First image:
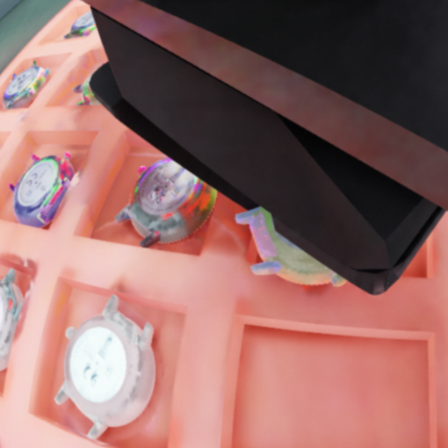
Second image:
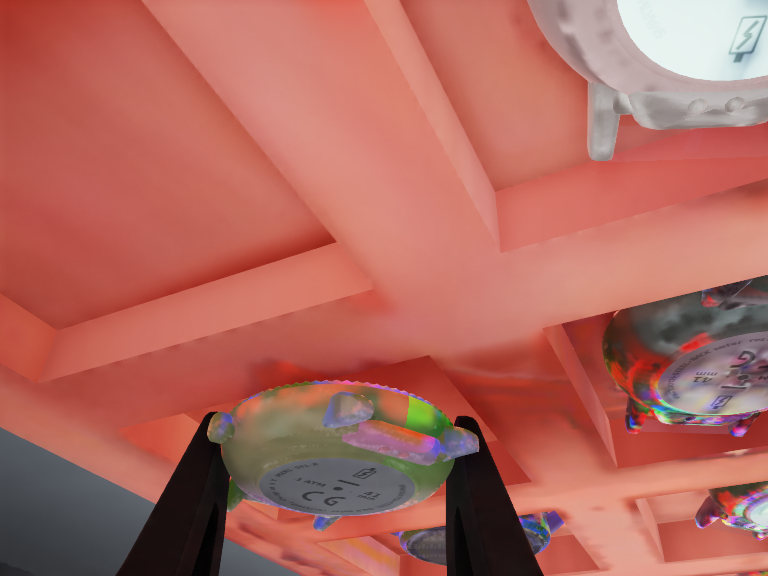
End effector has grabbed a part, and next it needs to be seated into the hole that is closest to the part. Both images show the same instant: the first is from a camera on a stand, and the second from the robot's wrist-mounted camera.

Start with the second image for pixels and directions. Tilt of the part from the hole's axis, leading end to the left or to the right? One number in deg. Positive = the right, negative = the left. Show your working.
Leading end at [340, 431]
10 mm back along its center line: [337, 483]
If it were straight, that would be at [336, 483]
The difference has a component of 1.0 px to the right
At about 5.65 px/mm, that's 1.0 / 5.65 = 0.2 mm
Its rear end leans asin(0.2 / 10) = 1° that way, so its leading end points to the left
Final answer: -1
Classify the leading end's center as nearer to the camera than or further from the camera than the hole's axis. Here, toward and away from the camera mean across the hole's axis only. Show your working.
The second image: leading end at [340, 431], hole at [336, 456]
The first image: leading end at [314, 231], hole at [346, 202]
Let g be the gap along the axis, d the offset away from the second image's camera, and s the offset to the right in the second image
s ≈ 0.4 mm
In the second image it looks -4.6 mm out along the axis: 0.92 g + 0.4 d = -4.6
In the first image it looks -11.5 mm across the axis (right is positive): 0.6 d - 0.8 s = -11.5
Solving: g = 3.1 mm, d = -18.6 mm
Final answer: nearer
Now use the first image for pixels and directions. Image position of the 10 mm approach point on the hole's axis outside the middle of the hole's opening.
[346, 186]
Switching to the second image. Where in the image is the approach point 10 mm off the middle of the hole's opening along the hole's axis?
[333, 503]
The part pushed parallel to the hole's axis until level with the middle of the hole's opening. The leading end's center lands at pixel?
[341, 416]
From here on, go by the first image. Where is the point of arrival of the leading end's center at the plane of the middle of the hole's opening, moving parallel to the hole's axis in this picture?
[314, 235]
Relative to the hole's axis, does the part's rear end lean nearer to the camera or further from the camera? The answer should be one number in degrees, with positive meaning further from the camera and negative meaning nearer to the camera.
1
